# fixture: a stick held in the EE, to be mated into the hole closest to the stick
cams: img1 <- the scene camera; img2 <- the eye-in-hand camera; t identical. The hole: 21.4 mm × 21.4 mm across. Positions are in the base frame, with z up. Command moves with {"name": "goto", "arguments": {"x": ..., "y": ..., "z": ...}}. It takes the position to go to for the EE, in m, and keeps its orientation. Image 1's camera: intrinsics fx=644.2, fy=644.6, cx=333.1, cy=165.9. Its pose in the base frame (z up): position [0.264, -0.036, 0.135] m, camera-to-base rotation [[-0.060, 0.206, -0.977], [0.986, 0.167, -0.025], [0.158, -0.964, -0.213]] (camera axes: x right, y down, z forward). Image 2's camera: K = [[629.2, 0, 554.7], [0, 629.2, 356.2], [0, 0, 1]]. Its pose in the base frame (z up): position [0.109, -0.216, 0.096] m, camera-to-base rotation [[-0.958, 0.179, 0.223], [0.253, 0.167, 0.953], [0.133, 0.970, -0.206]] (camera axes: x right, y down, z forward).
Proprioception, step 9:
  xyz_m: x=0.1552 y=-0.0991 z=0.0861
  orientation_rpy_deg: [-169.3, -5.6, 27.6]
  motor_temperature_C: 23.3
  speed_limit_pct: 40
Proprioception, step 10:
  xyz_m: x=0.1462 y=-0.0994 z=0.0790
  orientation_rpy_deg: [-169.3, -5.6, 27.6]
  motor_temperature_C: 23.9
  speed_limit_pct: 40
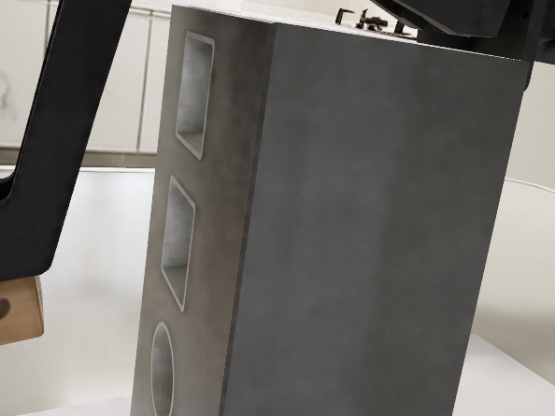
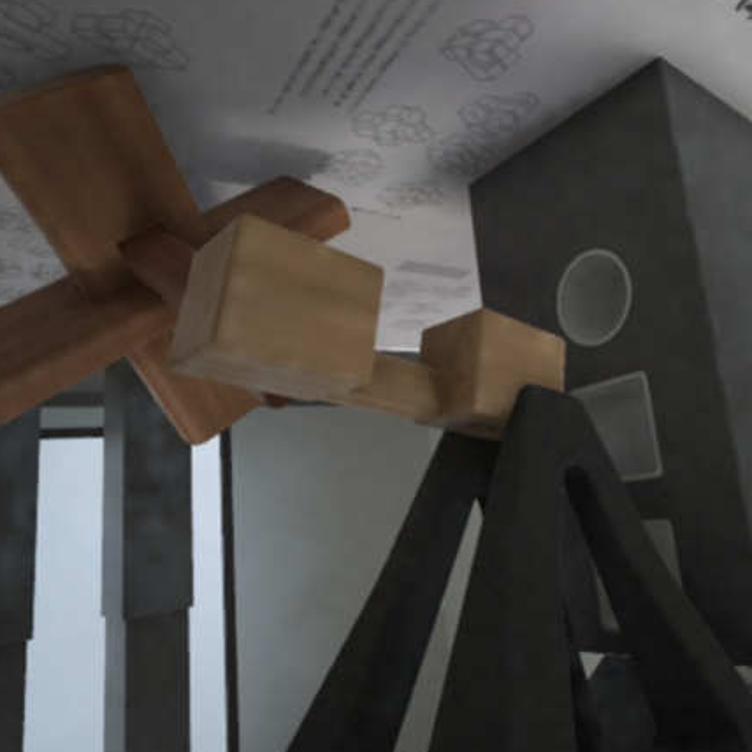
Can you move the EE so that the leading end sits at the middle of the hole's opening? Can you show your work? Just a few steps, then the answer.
Now at x=0.1462 y=-0.0994 z=0.0790
Move by x=-0.0111 y=0.0249 z=0.0082
x: 0.1462 - 0.0111 = 0.1351
y: -0.0994 + 0.0249 = -0.0745
z: 0.0790 + 0.0082 = 0.0872
Answer: {"name": "goto", "arguments": {"x": 0.1351, "y": -0.0745, "z": 0.0872}}
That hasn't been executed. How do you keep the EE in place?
{"name": "goto", "arguments": {"x": 0.1462, "y": -0.0994, "z": 0.0790}}
